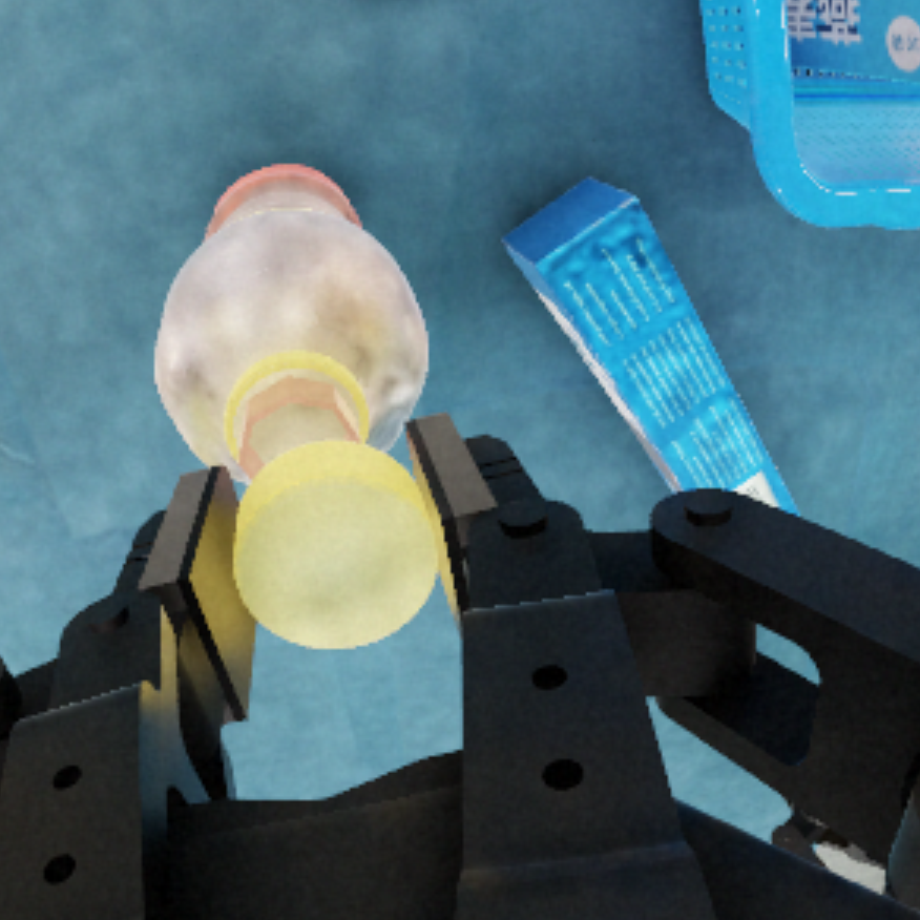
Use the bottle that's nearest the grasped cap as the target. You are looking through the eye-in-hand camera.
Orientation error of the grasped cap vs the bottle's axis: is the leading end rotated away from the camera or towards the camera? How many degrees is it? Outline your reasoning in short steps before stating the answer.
If it were straight, the grasped cap would be seen about 33° from end-on
It's seen about 30° from end-on
Its back end leans 33 - 30 = 3° towards the camera, so its leading end points away from the camera
=> 3° away
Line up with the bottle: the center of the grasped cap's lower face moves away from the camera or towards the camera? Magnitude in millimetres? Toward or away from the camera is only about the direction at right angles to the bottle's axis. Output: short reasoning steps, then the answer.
Leading end at (331, 523), bottle at (299, 452)
Gap along the axis ≈ 31.8 mm
Pushed straight on, it lands at (318, 434)
Its miss has a component of 15.7 px towards the camera
Scale that way ≈ 4.67 px/mm
Offset = 15.7 / 4.67 = 3.4 mm
=> 3.4 mm away
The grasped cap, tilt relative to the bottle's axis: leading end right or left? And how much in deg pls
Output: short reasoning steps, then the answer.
Leading end at (331, 523)
10 mm back along its center line: (335, 557)
If it were straight, that would be at (337, 560)
The difference has a component of 1.2 px left
At about 6.9 px/mm, that's 1.2 / 6.9 = 0.2 mm
Its back end leans asin(0.2 / 10) = 1° that way, so its leading end points right
=> 1° right
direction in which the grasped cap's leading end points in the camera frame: [-0.17, -0.52, 0.84]
